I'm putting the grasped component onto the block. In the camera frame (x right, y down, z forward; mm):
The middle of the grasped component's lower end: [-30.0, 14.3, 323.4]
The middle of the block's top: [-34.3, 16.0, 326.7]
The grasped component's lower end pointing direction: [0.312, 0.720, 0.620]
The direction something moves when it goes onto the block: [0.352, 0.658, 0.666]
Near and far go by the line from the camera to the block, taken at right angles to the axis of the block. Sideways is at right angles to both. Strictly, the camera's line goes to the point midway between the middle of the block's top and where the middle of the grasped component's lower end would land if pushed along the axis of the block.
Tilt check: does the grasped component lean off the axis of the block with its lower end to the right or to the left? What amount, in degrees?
4° left
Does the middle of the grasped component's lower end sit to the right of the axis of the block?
Yes
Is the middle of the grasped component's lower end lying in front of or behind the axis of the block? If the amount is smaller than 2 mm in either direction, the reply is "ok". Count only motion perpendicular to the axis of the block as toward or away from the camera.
In front
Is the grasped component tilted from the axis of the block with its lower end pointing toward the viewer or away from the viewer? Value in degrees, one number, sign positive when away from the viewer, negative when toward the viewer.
-3
